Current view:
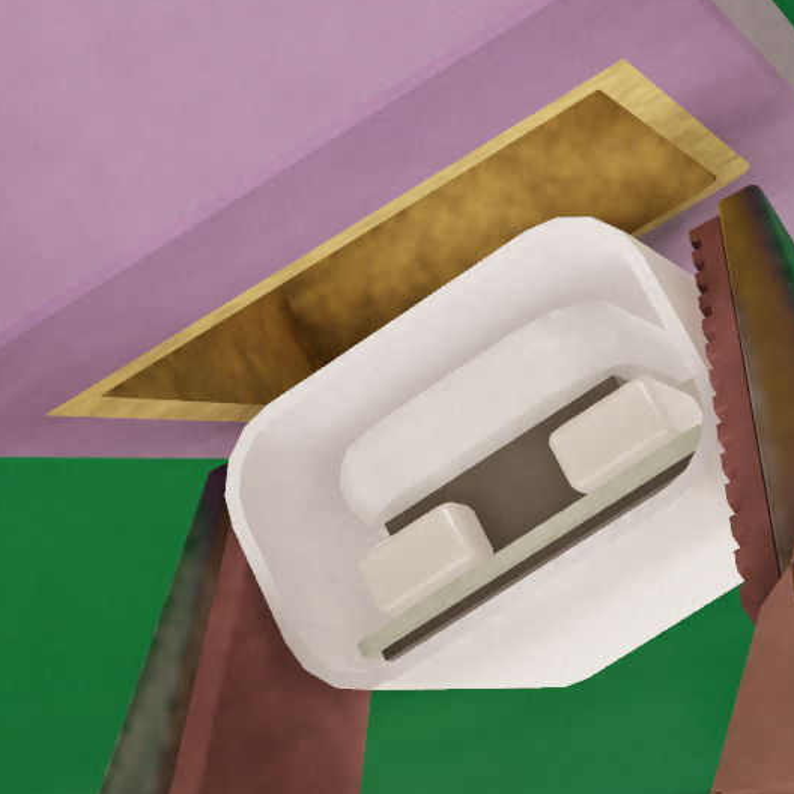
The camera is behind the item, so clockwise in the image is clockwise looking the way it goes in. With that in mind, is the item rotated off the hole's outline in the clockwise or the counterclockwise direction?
It's rotated off in the counterclockwise direction.
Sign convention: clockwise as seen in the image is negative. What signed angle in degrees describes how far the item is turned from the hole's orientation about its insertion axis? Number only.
2
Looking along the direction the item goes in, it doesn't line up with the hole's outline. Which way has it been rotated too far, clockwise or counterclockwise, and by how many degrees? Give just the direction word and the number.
counterclockwise 2
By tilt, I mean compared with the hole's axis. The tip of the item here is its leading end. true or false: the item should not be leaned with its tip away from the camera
true
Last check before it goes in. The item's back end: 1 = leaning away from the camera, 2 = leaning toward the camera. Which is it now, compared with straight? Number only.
2
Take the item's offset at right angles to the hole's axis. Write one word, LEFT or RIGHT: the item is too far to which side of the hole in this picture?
RIGHT
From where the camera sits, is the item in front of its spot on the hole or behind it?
behind
